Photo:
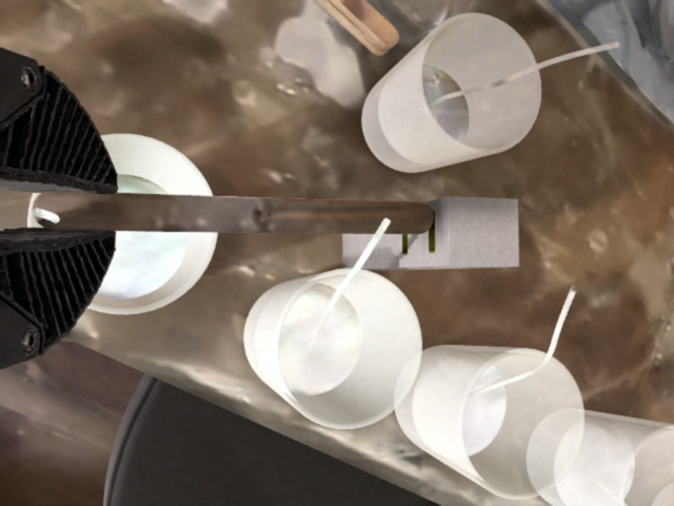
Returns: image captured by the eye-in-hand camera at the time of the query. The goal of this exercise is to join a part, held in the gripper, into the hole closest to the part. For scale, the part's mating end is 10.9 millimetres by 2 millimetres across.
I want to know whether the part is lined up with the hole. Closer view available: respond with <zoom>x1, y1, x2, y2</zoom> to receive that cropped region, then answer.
<zoom>310, 140, 470, 300</zoom>
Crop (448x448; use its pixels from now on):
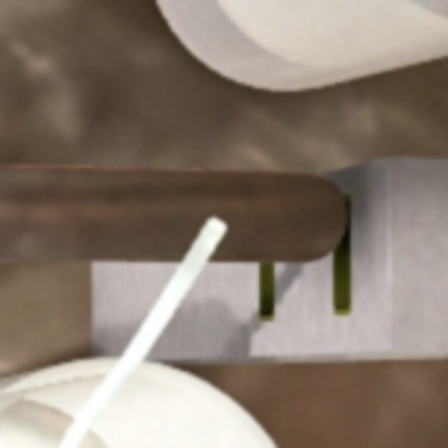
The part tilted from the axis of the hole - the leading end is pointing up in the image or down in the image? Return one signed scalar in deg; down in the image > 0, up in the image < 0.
0
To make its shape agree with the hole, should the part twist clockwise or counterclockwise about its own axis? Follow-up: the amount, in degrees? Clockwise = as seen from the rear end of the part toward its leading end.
Counterclockwise, 7°
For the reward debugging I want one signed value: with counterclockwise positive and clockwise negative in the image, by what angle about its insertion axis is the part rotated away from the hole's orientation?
-7°
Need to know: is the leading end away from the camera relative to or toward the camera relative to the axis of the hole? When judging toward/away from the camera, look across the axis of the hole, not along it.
Toward
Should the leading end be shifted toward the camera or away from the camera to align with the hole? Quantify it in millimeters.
Away, 3 mm
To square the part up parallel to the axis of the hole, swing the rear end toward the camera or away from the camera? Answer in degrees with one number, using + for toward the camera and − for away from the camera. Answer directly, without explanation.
-2
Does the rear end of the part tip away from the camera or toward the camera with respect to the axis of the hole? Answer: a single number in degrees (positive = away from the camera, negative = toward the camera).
-2
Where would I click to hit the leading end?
(344,218)
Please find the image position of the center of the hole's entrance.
(341,255)
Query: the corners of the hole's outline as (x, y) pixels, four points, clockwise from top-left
(333,203), (349,200), (350,308), (334,309)
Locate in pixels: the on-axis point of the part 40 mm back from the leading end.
(33,211)
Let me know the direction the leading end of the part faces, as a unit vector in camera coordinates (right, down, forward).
[0.93, 0.00, 0.36]
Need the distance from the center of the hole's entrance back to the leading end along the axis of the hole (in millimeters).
1 mm
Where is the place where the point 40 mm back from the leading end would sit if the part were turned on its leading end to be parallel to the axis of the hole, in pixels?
(29,208)
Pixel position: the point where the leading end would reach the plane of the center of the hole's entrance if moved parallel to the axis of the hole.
(355,218)
